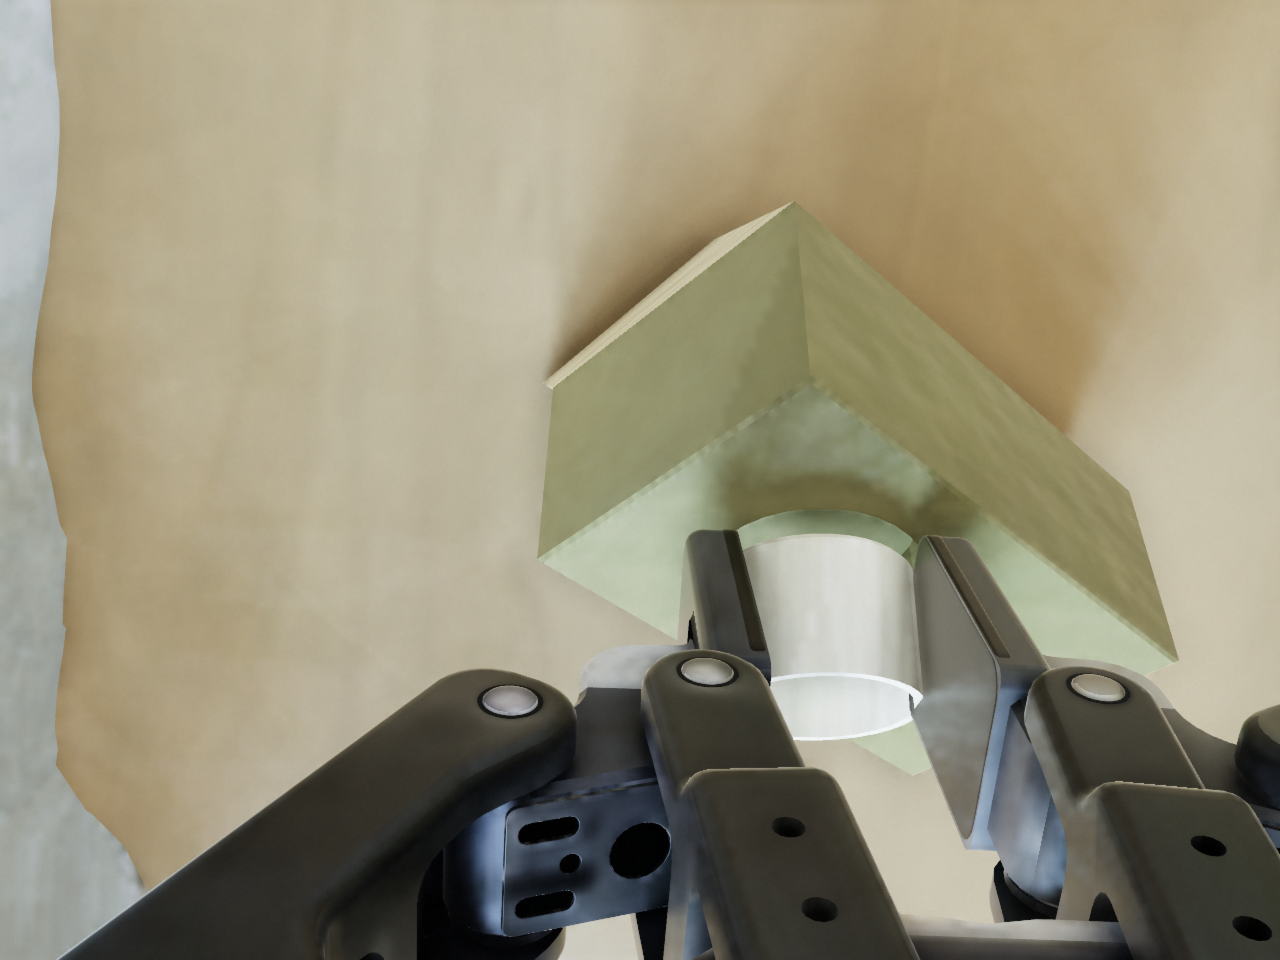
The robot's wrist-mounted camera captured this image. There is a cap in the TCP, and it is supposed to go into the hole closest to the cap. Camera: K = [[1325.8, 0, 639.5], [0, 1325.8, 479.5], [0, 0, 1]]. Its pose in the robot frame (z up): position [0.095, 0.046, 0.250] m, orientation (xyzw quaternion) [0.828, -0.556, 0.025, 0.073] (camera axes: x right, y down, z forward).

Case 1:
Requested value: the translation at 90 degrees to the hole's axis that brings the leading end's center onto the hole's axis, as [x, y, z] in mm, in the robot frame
[-6.1, -5.0, -6.8]
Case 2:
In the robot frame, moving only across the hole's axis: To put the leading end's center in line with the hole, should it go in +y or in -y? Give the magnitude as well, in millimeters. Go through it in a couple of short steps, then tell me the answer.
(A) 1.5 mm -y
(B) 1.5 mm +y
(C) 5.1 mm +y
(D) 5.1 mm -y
Move right ≈ 0.0 mm, along [0.45, -0.86, 0.23]
Move away from the camera ≈ 10.4 mm, along [-0.58, -0.49, -0.65]
y: 0.0 × -0.86 + 10.4 × -0.49 = -5.1 mm
Answer: D
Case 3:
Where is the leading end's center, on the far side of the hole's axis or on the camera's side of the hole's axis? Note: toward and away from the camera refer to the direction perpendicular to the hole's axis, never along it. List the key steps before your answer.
Leading end at (812, 573), hole at (812, 581)
Gap along the axis ≈ 6.5 mm
Pushed straight in, it lands at (809, 535)
Its miss has a component of 46.5 px towards the camera
Scale that way ≈ 4.46 px/mm
Offset = 46.5 / 4.46 = 10.4 mm
Answer: Camera's side
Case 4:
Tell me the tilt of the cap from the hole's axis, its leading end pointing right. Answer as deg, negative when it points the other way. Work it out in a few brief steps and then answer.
Leading end at (812, 573)
10 mm back along its center line: (816, 644)
If it were straight, that would be at (817, 636)
The difference has a component of 1.8 px left
At about 7.89 px/mm, that's 1.8 / 7.89 = 0.2 mm
Its rear end leans asin(0.2 / 10) = 1° that way, so its leading end points right
Answer: 1
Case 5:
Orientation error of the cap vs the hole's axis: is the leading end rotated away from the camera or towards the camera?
Towards
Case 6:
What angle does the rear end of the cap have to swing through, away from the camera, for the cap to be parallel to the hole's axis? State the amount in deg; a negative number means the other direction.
-13
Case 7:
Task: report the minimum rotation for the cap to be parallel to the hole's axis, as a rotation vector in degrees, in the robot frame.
[-5, 12, -2]
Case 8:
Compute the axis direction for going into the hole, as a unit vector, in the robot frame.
[0.67, 0.16, -0.72]
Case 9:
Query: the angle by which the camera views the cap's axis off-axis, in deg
66 degrees
